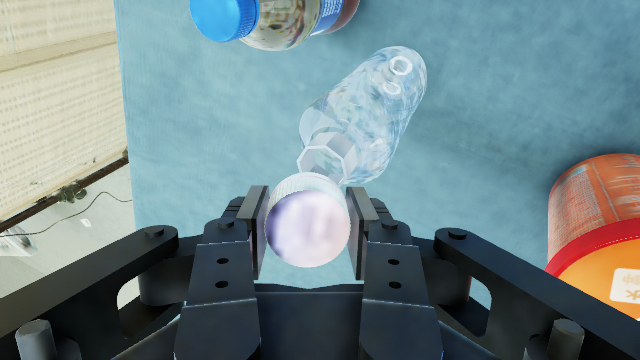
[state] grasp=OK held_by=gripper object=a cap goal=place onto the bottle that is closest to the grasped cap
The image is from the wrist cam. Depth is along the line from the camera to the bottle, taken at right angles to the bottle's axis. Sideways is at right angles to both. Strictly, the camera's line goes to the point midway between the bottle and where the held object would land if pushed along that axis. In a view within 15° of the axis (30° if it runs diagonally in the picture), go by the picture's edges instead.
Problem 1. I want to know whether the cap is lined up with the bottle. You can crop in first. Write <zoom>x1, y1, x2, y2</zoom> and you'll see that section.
<zoom>270, 150, 460, 340</zoom>
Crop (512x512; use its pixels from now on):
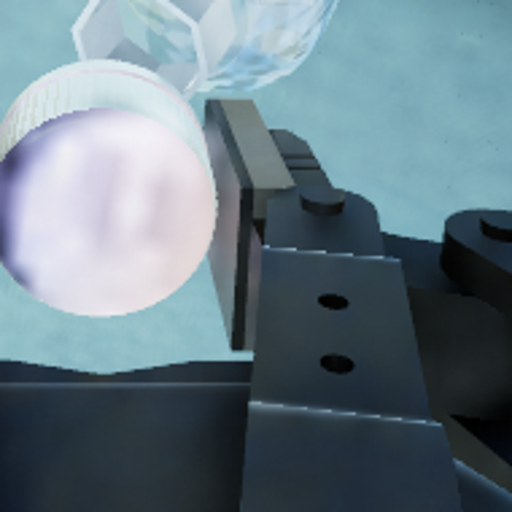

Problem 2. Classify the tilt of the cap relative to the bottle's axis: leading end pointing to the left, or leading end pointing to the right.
Left

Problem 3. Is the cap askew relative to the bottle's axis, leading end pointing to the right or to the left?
Left

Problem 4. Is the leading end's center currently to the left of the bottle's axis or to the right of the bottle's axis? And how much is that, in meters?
Right, 0.0061 m

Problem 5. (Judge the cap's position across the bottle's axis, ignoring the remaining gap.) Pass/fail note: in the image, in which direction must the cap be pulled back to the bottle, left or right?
Left

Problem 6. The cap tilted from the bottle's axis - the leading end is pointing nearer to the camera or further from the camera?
Further

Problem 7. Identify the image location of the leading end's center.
[101, 160]

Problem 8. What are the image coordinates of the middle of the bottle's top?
[138, 52]

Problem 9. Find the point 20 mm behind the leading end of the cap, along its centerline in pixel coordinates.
[100, 216]

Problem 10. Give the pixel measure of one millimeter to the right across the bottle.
5.5

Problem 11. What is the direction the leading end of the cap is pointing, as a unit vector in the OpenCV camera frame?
[-0.03, -0.30, 0.95]

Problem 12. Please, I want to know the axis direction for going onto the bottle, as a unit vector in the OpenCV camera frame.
[0.37, -0.48, 0.79]

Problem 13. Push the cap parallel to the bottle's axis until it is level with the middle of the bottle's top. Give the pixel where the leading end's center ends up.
[175, 60]
